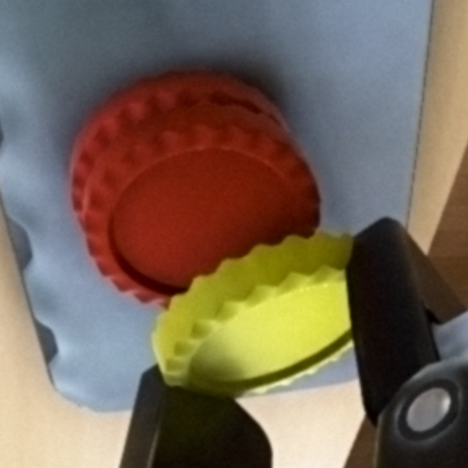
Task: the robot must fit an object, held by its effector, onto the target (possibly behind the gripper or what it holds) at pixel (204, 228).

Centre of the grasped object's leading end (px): (266, 303)
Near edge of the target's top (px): (180, 130)
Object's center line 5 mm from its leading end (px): (280, 335)
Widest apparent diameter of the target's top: 240 px
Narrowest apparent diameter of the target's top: 183 px
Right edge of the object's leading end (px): (376, 261)
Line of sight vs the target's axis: 41 degrees
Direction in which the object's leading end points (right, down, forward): [-0.36, -0.79, 0.50]
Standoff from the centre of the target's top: 0.82 cm
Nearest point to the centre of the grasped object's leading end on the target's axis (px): (213, 270)
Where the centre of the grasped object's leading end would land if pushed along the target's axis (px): (255, 262)
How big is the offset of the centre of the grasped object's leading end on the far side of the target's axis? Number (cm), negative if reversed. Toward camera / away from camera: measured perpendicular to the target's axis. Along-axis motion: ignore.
+0.81
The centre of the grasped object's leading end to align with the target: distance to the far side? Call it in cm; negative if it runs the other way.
-0.81
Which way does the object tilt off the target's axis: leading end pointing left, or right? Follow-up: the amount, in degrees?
9 degrees left
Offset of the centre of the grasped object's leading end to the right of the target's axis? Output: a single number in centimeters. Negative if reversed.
+0.57
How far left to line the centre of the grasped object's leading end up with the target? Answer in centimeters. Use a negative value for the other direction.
+0.57
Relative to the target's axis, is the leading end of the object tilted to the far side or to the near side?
Near side
